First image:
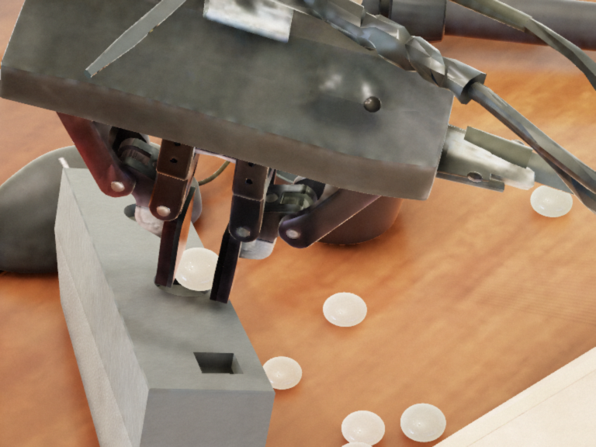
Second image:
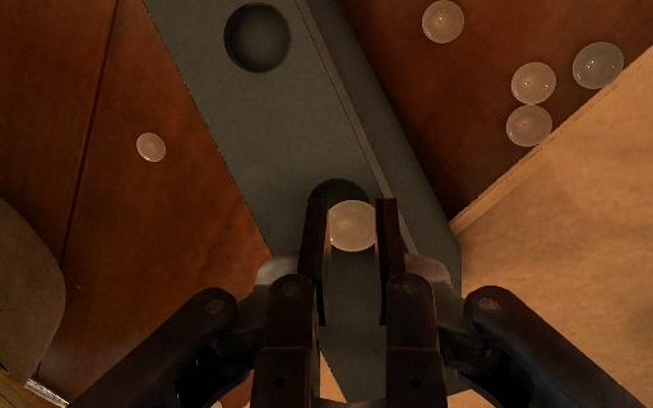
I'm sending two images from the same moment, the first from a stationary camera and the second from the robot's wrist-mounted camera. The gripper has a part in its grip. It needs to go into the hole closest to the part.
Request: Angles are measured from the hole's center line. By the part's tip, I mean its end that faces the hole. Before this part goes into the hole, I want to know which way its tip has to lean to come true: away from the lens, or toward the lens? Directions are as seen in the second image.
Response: Away from the lens

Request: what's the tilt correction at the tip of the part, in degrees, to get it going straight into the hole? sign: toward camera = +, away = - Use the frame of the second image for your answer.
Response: -19.3°

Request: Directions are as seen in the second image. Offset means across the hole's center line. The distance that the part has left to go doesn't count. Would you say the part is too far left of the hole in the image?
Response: No

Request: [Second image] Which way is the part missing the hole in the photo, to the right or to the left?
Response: It's missing it to the right.

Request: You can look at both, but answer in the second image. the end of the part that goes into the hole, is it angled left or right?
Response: left

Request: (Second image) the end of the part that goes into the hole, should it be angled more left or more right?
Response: right
